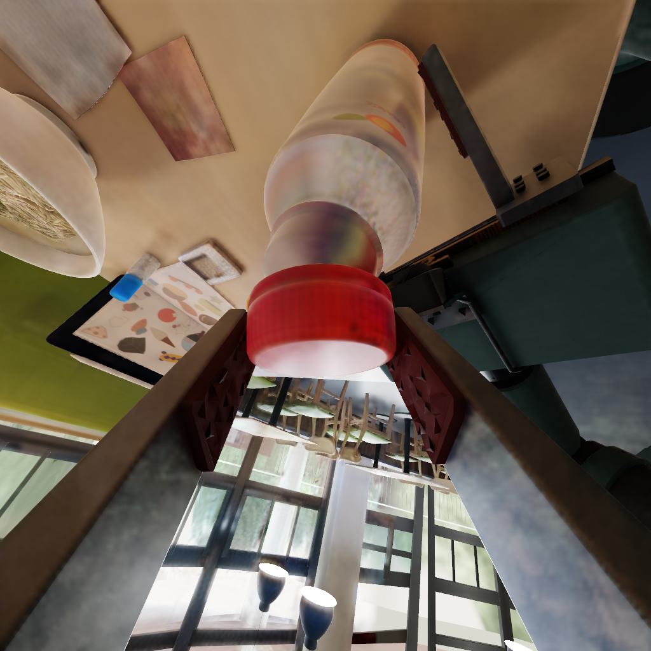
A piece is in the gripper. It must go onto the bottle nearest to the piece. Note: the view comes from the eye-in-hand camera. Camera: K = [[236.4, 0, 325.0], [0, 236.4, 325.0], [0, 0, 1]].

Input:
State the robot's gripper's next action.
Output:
Tilt the piece's back end 16 deg left and 5 deg closer to the camera, pivoting on its leading end. Move the piece 4 mm left and 1 mm farther from the camera. Then guide it straight on.
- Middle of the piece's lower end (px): (320, 306)
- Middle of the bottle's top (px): (316, 284)
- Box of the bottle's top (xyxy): [261, 235, 372, 317]
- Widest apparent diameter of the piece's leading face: 142 px
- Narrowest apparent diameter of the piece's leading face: 70 px
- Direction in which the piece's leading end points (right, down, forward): [-0.03, -0.91, 0.41]
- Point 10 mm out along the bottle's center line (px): (307, 308)
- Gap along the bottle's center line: 8 mm
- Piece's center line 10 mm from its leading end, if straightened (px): (312, 334)
